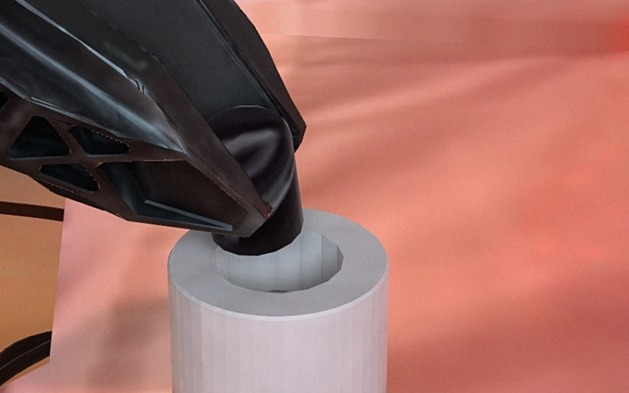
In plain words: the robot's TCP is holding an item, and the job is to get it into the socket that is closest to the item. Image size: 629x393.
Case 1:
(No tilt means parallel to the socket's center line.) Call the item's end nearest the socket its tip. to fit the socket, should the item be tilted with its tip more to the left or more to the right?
left
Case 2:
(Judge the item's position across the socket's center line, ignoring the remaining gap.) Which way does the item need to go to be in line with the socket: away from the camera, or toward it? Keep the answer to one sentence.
It needs to go toward the camera.
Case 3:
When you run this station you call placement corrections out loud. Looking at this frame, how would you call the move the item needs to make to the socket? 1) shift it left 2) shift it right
2
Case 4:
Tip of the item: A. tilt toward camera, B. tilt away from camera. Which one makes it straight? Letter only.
A
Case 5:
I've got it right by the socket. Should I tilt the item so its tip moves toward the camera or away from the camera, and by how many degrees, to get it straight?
Tip toward the camera, 10.0°
